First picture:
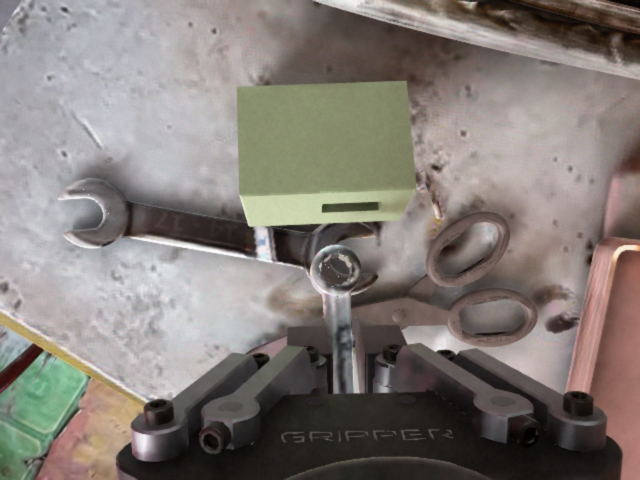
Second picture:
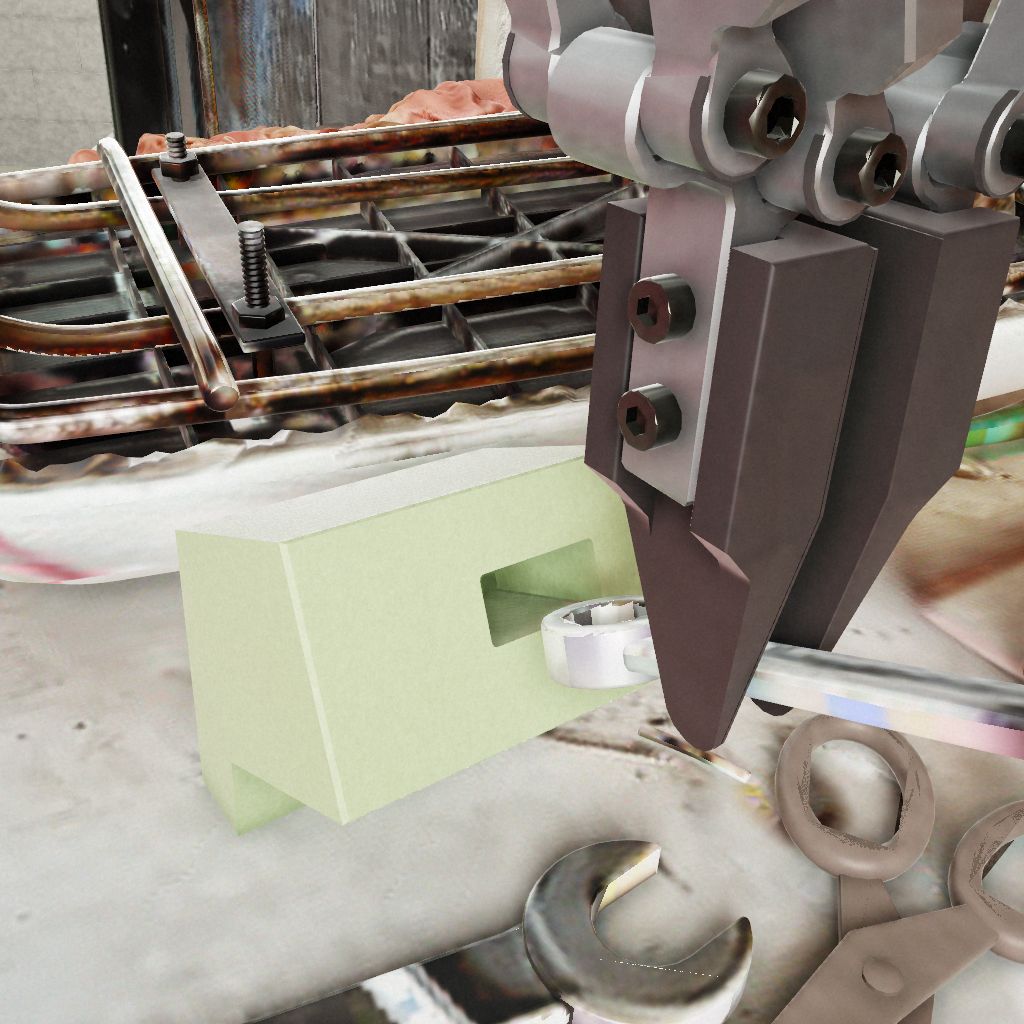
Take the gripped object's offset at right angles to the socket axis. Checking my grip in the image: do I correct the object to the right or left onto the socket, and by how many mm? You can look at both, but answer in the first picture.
Right, 7.0 mm
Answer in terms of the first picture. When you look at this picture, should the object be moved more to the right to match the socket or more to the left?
right
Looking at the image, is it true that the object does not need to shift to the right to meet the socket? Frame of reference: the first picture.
No
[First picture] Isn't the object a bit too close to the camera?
No
